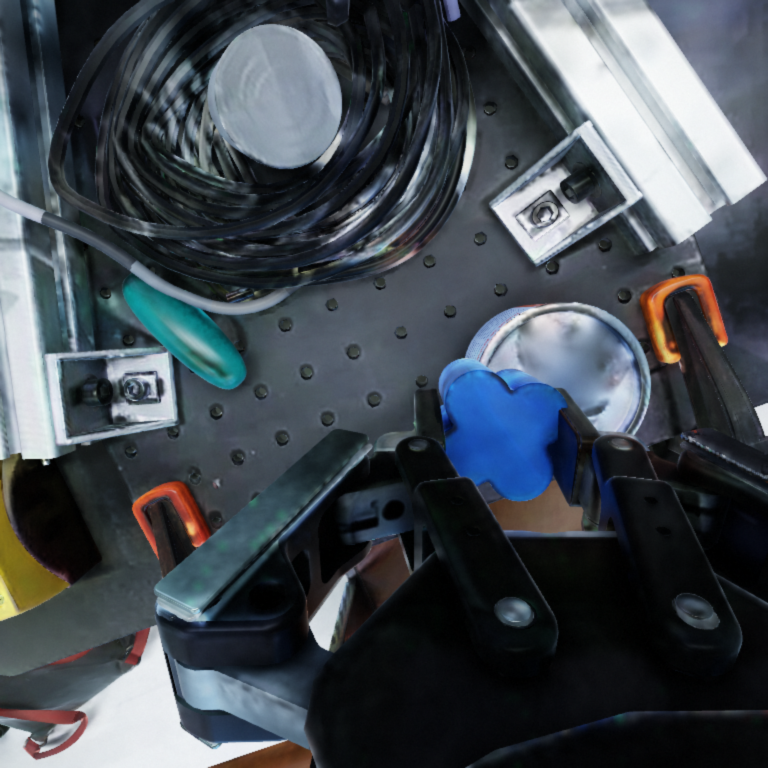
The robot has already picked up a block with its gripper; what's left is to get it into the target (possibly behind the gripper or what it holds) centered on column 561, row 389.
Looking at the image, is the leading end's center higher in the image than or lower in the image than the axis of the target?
Lower

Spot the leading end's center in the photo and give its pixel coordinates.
[481, 411]

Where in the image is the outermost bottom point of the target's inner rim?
[557, 464]

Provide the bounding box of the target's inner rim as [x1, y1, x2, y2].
[483, 311, 640, 464]

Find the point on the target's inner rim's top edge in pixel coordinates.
[565, 311]

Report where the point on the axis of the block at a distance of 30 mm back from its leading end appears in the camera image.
[494, 429]

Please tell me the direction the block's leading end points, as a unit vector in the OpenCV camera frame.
[0.05, -0.14, 0.99]

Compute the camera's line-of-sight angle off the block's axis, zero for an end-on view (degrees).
13 degrees

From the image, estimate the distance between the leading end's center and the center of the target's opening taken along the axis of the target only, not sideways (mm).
1.8 mm

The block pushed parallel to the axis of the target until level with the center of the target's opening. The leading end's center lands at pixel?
[481, 410]

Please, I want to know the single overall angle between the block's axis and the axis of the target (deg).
0 degrees
